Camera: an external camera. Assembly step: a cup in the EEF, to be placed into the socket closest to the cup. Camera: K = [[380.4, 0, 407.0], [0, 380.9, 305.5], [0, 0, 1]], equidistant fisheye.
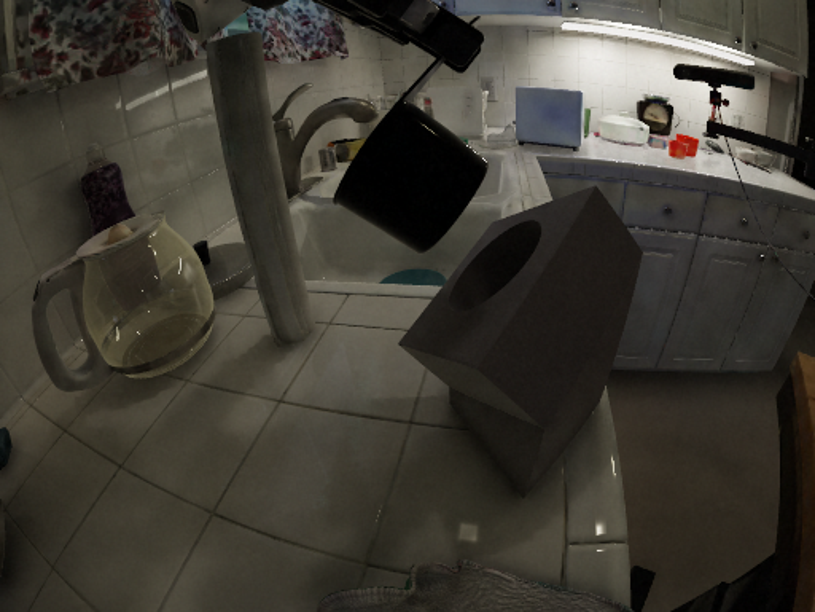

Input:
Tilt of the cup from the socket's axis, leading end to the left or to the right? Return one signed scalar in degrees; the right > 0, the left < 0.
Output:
9

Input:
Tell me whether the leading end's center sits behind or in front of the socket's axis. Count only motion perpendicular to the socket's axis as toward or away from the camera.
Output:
Behind
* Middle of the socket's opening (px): (492, 264)
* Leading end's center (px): (454, 208)
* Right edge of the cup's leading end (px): (488, 162)
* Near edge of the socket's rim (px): (508, 282)
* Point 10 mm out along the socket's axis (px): (481, 252)
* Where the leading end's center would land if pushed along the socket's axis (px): (497, 251)
